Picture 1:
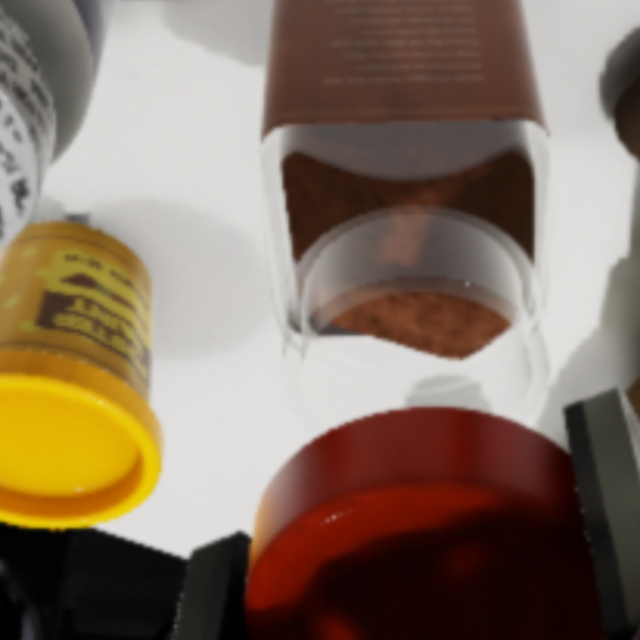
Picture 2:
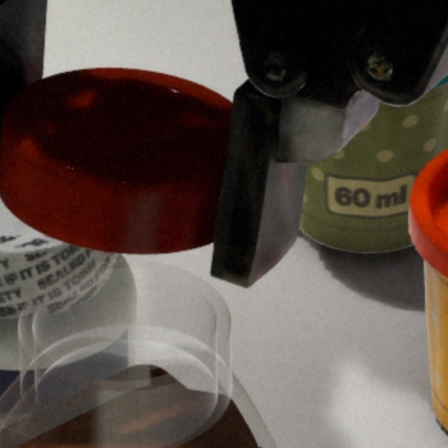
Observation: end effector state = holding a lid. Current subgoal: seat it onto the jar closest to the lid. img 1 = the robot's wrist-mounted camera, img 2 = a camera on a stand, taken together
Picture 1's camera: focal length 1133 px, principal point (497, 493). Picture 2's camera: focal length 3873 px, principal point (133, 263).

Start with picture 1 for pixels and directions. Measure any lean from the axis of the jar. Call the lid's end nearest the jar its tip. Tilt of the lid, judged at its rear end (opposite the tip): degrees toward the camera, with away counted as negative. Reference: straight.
10°
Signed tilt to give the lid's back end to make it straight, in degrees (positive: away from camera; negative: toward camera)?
+10°
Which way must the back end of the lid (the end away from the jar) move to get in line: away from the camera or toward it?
Away from the camera
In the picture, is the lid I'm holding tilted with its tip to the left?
No
